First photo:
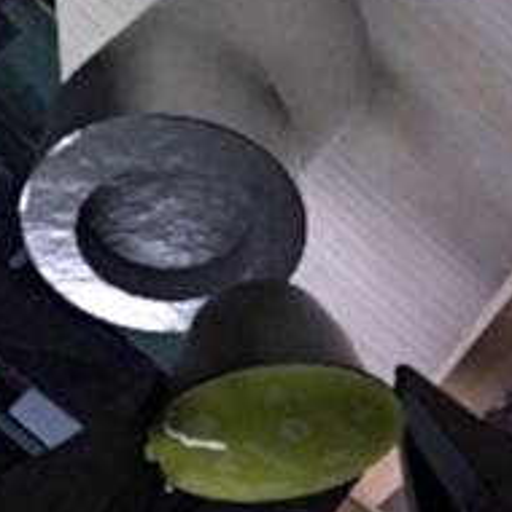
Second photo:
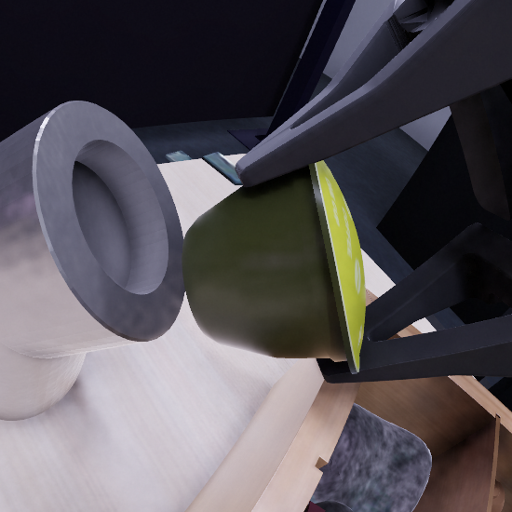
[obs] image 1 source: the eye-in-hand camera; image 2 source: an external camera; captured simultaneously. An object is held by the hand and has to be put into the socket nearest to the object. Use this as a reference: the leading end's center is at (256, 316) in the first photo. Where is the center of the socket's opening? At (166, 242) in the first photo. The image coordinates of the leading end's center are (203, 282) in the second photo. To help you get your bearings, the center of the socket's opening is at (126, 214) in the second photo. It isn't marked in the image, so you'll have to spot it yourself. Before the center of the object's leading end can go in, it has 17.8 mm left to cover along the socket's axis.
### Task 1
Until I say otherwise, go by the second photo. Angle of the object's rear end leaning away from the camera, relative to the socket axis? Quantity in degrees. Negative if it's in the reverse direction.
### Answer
1
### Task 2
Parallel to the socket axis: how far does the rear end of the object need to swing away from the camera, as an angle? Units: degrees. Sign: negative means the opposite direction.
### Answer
-1
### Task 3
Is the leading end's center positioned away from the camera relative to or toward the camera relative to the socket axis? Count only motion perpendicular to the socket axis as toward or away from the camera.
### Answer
Toward
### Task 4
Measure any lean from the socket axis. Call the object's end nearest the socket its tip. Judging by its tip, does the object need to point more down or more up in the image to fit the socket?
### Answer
down
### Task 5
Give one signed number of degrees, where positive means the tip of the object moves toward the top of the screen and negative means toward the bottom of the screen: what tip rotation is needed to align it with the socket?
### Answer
-4
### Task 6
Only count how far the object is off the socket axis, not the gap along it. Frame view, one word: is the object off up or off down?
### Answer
down
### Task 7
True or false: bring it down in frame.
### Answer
False
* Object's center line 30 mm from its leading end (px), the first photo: (272, 422)
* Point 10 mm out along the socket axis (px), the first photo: (164, 270)
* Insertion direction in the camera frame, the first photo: [-0.01, -0.76, 0.65]
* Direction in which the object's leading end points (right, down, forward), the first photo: [-0.08, -0.76, 0.65]
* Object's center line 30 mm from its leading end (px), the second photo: (321, 258)
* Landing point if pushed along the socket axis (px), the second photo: (144, 297)
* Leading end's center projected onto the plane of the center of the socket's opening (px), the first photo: (253, 265)
